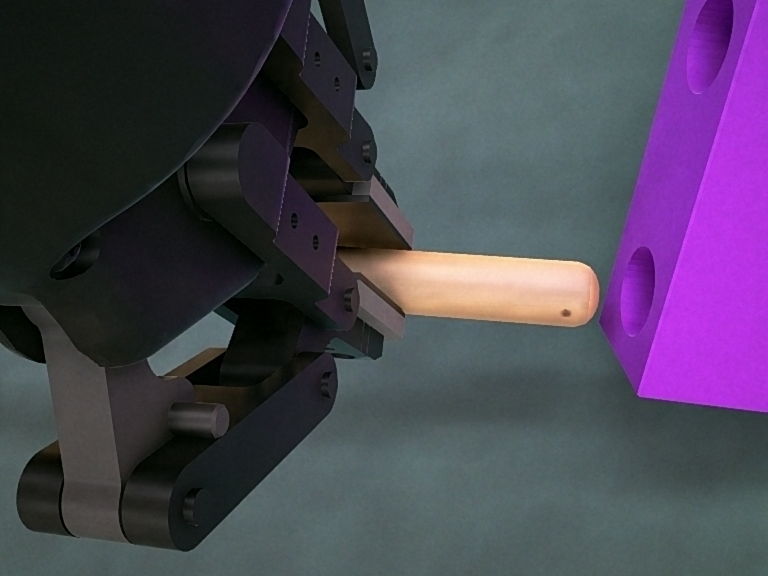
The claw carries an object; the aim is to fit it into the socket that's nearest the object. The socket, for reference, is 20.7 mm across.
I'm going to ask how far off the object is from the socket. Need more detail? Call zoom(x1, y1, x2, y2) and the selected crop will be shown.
zoom(370, 110, 740, 480)
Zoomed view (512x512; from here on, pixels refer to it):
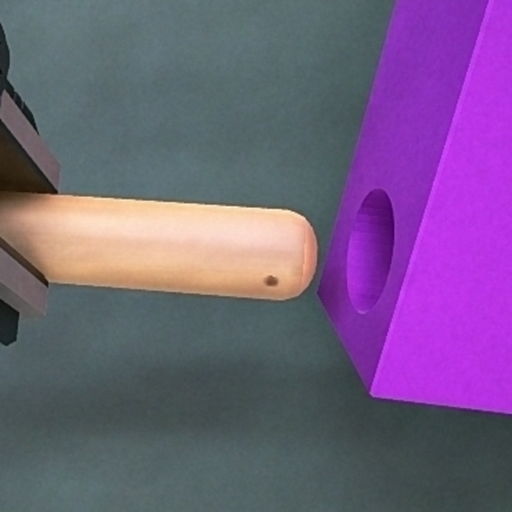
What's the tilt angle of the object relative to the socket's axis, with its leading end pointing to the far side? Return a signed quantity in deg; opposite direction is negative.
-12
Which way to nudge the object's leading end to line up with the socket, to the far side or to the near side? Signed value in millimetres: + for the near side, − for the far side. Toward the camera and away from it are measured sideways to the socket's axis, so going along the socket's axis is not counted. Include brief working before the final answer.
Leading end at (315, 257), socket at (369, 250)
Gap along the axis ≈ 6.0 mm
Pushed straight in, it lands at (349, 262)
Its miss has a component of 17.8 px to the far side
Scale that way ≈ 2.07 px/mm
Offset = 17.8 / 2.07 = 8.6 mm
So: 8.6
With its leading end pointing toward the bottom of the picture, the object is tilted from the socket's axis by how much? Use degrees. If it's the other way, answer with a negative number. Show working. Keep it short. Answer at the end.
Leading end at (315, 257)
50 mm back along its center line: (26, 236)
If it were straight, that would be at (25, 219)
The difference has a component of 16.9 px toward the bottom of the picture
At about 5.8 px/mm, that's 16.9 / 5.8 = 2.9 mm
Its back end leans asin(2.9 / 50) = 3° that way, so its leading end points toward the top of the picture
So: -3
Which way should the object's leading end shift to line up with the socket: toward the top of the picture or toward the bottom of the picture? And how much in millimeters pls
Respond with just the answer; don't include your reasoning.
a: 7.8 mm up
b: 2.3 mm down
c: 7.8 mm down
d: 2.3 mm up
d
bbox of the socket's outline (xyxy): [346, 188, 394, 313]
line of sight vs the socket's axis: 70°
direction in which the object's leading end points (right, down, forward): [0.99, 0.07, -0.14]
